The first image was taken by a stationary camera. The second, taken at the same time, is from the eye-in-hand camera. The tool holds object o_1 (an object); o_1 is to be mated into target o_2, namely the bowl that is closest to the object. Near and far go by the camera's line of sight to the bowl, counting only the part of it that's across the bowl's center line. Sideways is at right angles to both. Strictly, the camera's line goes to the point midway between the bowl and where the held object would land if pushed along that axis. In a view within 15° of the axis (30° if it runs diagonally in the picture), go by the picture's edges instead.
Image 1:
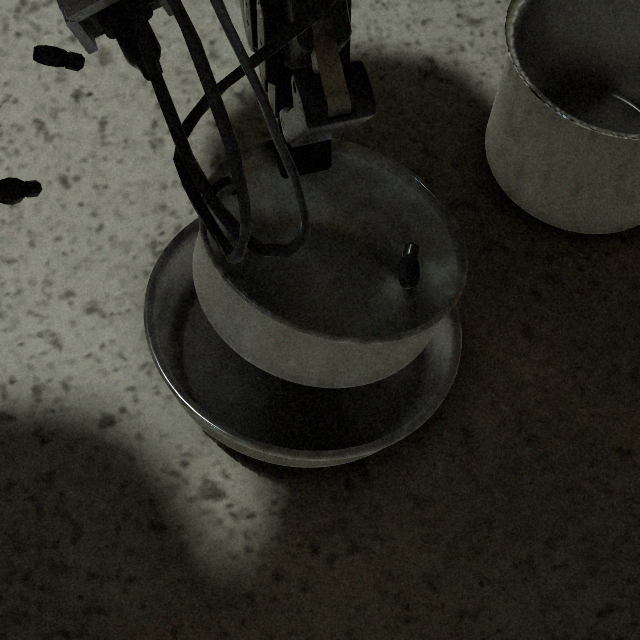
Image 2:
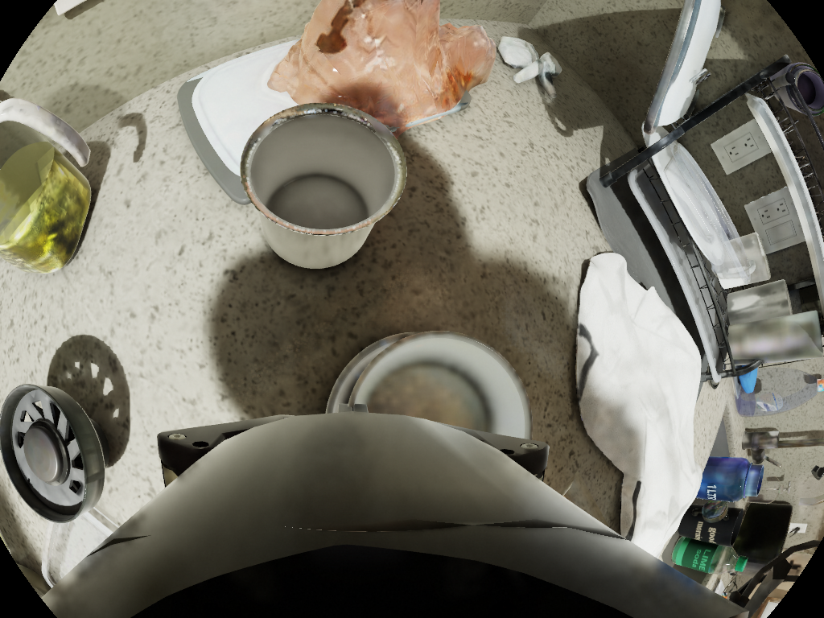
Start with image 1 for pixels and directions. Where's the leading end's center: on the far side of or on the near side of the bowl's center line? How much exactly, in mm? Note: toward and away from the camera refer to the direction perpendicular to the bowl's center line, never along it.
0.4 mm to the far side
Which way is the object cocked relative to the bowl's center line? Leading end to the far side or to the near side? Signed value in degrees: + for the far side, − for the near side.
-8
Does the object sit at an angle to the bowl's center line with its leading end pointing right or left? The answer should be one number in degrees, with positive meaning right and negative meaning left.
-5
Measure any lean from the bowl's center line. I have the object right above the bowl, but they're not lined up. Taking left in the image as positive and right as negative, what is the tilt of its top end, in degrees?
-5°
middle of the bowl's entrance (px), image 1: (304, 320)
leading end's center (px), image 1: (308, 303)
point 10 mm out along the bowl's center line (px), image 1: (308, 306)
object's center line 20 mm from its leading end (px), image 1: (320, 271)
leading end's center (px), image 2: (426, 427)
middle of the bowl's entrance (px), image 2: (421, 425)
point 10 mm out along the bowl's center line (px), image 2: (426, 427)
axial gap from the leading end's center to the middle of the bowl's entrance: 11.8 mm
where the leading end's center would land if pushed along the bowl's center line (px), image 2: (420, 425)
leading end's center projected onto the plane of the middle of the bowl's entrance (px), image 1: (304, 319)
